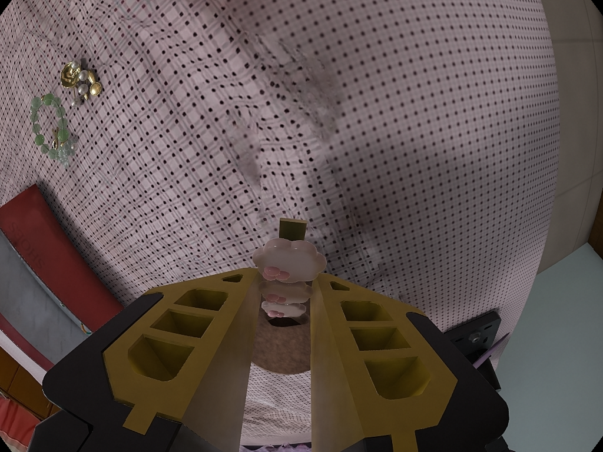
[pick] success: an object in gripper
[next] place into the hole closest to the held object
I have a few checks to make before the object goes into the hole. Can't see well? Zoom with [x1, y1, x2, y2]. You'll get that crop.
[250, 240, 350, 340]
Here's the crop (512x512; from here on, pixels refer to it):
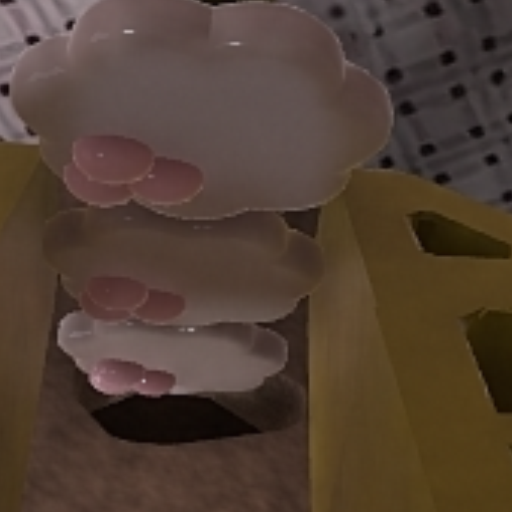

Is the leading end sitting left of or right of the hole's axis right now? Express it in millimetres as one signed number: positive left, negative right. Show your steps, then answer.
Leading end at (168, 382), hole at (190, 392)
Gap along the axis ≈ 2.9 mm
Pushed straight in, it lands at (166, 387)
Its miss has a component of 23.6 px left
Scale that way ≈ 10.67 px/mm
Offset = 23.6 / 10.67 = 2.2 mm
Final answer: 2.2

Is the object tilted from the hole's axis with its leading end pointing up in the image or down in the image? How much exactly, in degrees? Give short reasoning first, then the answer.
Leading end at (168, 382)
50 mm back along its center line: (197, 161)
If it were straight, that would be at (210, 229)
The difference has a component of 68.2 px up in the image
At about 16.69 px/mm, that's 68.2 / 16.69 = 4.1 mm
Its rear end leans asin(4.1 / 50) = 5° that way, so its leading end points down in the image
Final answer: down, 5 deg

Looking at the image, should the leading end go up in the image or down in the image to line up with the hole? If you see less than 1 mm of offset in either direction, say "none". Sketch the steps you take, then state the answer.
Leading end at (168, 382), hole at (190, 392)
Gap along the axis ≈ 2.9 mm
Pushed straight in, it lands at (166, 387)
Its miss has a component of 4.3 px up in the image
Scale that way ≈ 10.25 px/mm
Offset = 4.3 / 10.25 = 0.4 mm
Final answer: none

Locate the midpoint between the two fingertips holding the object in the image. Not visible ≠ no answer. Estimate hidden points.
(186, 218)

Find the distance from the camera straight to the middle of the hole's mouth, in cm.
12.5 cm

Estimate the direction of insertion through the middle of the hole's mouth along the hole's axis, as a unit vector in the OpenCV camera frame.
[-0.12, 0.50, 0.86]

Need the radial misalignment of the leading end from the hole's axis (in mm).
2.2 mm
